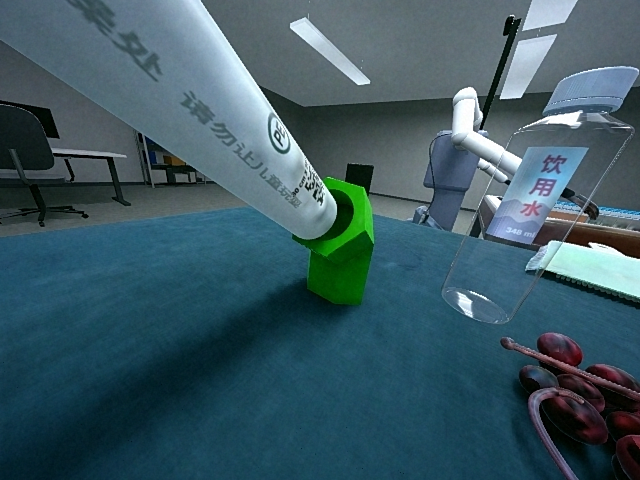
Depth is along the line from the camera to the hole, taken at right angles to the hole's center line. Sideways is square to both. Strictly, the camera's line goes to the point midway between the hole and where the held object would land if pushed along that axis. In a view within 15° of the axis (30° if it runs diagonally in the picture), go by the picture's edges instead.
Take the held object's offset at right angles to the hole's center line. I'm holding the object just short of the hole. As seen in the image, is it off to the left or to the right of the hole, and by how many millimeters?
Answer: To the left, 8 mm

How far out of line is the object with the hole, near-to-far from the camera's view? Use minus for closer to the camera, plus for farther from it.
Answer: +7 mm

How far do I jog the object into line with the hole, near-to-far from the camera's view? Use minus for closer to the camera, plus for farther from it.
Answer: -7 mm
